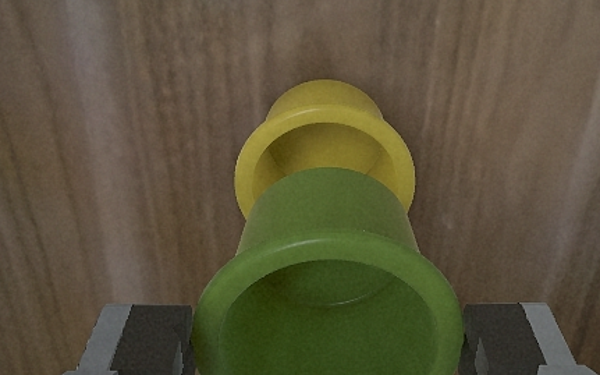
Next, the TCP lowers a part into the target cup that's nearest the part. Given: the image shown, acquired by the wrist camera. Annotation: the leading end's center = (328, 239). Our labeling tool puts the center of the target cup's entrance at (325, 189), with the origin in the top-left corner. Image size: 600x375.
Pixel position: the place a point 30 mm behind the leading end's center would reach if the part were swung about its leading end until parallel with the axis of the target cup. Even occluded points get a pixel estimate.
(329, 330)
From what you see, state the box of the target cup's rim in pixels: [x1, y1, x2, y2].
[252, 122, 398, 247]
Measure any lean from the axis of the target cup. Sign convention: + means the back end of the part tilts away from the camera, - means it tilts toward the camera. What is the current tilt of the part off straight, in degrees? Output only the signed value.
-2
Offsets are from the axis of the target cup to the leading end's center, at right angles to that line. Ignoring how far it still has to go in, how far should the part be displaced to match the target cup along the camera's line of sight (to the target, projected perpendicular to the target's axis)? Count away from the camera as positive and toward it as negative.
+13.1 mm
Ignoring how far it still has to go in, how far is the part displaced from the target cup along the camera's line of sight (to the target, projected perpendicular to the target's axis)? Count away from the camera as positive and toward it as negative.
-13.1 mm
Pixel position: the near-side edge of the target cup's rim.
(324, 122)
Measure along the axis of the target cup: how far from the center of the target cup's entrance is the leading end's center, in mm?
43.6 mm
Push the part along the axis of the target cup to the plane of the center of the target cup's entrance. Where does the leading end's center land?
(326, 151)
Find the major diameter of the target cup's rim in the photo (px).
147 px
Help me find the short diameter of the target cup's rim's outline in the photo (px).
124 px
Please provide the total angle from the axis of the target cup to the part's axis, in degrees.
2 deg
